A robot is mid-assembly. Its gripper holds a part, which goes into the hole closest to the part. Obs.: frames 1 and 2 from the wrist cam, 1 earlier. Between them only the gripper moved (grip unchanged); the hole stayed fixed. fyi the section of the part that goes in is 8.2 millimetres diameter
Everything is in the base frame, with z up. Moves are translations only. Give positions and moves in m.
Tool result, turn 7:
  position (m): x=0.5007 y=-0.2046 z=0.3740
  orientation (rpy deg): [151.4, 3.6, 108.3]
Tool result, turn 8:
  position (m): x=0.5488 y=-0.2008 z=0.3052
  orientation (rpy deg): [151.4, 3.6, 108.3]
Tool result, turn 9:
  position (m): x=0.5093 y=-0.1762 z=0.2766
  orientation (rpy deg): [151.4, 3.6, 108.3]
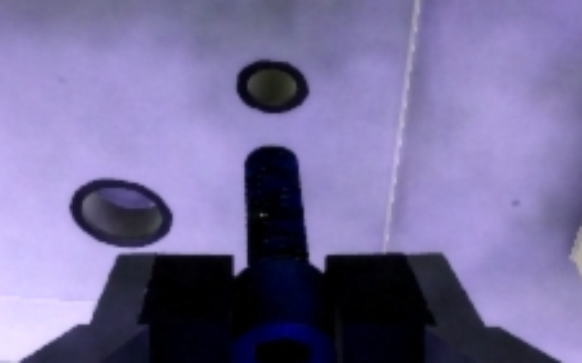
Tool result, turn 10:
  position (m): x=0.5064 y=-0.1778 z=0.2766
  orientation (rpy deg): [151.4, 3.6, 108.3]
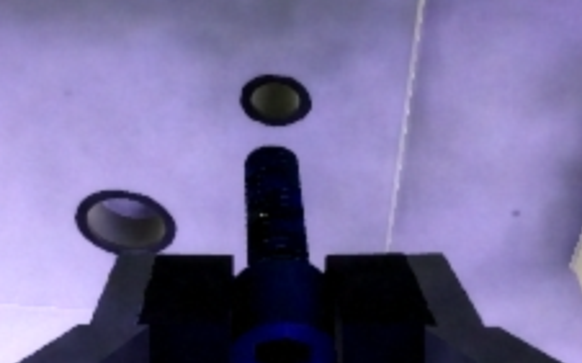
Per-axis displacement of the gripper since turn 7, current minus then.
x=0.0057 y=0.0268 z=-0.0974

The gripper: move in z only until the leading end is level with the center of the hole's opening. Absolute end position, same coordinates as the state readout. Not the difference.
x=0.5064 y=-0.1778 z=0.2585

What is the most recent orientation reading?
[151.4, 3.6, 108.3]
